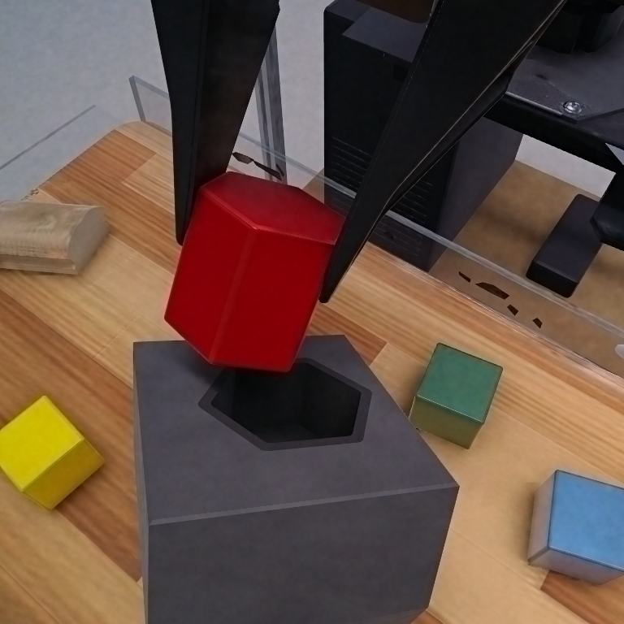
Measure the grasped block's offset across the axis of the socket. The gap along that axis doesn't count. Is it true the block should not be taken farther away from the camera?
Yes
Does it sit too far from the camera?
Yes.
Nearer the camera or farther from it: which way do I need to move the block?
Nearer the camera.
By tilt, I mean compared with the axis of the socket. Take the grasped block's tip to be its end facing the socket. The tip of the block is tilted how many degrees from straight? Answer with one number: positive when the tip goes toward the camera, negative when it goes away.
-5°
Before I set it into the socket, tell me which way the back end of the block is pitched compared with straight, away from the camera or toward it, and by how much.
Toward the camera by 5°
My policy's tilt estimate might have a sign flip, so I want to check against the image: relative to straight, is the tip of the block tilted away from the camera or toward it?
The tip is tilted away from the camera.
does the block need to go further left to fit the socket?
no
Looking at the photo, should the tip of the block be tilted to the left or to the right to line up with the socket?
To the right.
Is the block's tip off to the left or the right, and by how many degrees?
The left, 13°
